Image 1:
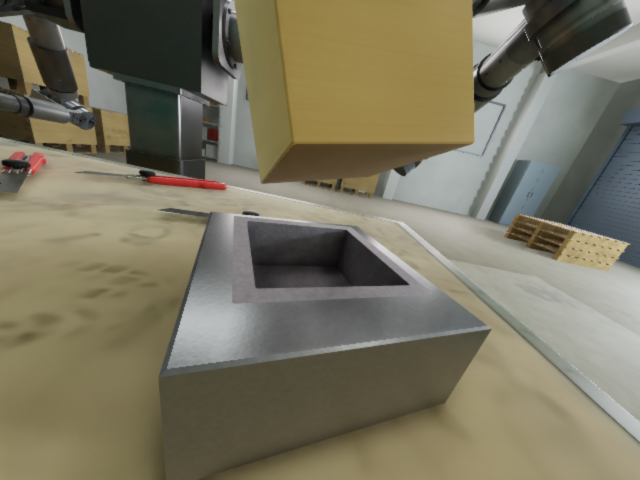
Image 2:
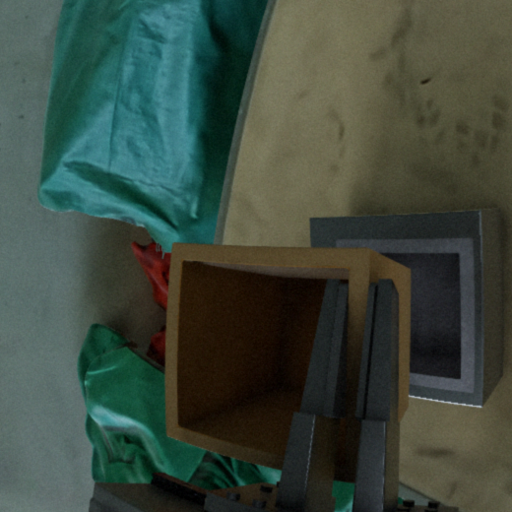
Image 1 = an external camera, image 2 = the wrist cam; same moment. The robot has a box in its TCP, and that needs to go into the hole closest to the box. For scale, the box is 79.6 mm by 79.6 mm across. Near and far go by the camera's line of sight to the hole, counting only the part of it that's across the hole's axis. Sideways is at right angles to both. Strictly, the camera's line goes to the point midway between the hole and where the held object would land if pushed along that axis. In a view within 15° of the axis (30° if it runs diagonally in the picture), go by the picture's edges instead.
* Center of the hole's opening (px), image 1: (317, 248)
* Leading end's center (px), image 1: (346, 167)
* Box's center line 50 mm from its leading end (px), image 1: (337, 63)
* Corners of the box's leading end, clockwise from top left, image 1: (292, 143), (475, 143), (368, 177), (260, 184)
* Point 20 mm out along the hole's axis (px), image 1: (324, 219)
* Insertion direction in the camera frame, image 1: [-0.21, 0.91, 0.36]
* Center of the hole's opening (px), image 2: (401, 314)
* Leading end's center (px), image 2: (340, 336)
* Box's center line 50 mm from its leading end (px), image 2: (307, 346)
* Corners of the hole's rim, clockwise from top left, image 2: (346, 252), (459, 252), (460, 379), (352, 362)
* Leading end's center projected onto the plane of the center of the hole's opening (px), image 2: (387, 315)
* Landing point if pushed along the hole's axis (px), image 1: (325, 256)

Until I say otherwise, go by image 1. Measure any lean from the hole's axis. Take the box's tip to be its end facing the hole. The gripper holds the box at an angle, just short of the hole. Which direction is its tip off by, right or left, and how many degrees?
Right, 20 degrees

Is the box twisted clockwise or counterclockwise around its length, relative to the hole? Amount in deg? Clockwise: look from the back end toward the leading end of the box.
Counterclockwise, 1 deg

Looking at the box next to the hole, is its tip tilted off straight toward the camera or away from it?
Its tip is tilted off toward the camera.

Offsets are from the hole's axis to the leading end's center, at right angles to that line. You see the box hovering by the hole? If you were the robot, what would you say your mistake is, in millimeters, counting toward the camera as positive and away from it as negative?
+9.2 mm

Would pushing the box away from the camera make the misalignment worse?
No

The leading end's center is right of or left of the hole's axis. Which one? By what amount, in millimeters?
Right, 5.9 mm

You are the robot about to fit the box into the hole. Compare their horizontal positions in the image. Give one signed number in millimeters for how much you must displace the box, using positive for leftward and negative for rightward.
+5.9 mm

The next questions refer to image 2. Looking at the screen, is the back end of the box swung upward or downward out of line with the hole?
upward

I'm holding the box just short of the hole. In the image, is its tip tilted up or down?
Down
